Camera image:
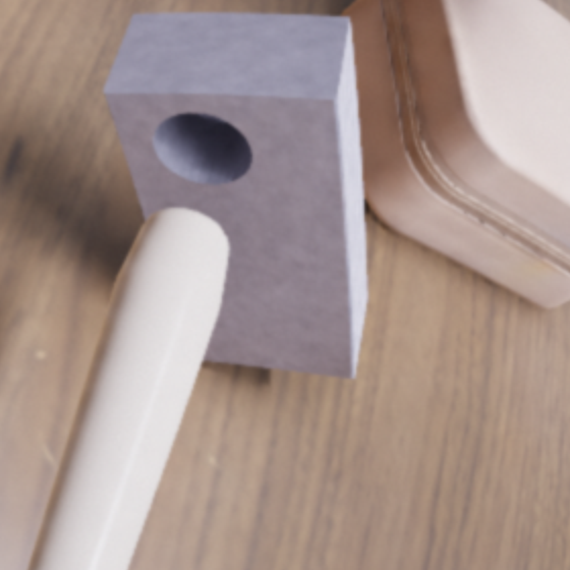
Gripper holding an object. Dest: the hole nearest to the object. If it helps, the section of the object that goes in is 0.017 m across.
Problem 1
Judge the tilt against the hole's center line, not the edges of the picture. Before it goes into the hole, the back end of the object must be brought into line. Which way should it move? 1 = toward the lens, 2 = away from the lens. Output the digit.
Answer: 1

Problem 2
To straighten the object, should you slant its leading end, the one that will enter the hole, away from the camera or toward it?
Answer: away

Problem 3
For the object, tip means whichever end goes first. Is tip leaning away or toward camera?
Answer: toward

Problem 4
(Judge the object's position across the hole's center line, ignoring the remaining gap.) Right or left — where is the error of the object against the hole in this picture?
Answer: Right

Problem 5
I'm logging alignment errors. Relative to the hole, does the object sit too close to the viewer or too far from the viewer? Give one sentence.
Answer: It sits too close to the viewer.

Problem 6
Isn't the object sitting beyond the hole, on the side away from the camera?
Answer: No

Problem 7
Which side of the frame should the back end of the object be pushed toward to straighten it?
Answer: Right

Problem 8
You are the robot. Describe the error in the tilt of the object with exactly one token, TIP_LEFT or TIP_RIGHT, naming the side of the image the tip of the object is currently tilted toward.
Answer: TIP_RIGHT
